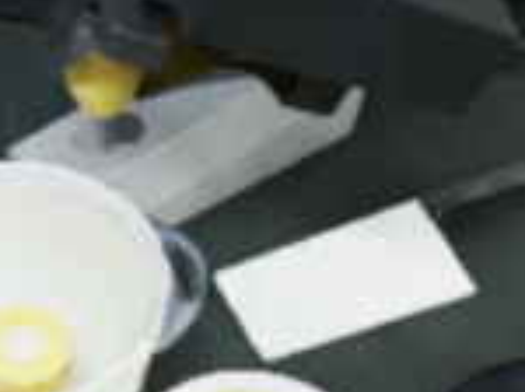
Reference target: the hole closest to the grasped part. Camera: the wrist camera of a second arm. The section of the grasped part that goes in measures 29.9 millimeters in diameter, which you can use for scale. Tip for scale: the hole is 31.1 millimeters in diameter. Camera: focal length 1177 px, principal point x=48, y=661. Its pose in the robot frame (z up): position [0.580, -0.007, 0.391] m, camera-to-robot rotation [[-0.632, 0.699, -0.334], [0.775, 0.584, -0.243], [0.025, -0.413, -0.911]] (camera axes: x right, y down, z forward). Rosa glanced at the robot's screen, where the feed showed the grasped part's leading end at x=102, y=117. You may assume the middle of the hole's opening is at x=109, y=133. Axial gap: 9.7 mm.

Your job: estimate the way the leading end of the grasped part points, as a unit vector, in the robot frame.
[0.19, 0.20, -0.96]
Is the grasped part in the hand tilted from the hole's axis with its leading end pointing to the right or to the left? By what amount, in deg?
Left, 12 deg
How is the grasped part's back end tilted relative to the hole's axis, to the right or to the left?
Right
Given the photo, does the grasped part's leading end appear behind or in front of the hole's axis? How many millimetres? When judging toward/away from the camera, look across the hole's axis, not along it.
Hard to tell from this view: probably between 9.0 mm in front and 3.0 mm behind. I'd look again from closer, or from another side.
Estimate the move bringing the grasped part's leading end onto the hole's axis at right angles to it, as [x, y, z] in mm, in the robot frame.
[-3.7, -1.4, -0.4]
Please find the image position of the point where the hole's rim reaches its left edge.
x=72, y=142
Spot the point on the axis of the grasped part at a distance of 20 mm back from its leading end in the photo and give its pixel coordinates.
x=103, y=67
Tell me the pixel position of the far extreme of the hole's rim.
x=105, y=114
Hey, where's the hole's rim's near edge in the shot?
x=112, y=154
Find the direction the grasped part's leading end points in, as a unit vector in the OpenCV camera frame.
[0.01, 0.64, 0.77]
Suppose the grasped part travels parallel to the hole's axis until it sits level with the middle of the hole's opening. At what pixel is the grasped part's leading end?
x=106, y=139
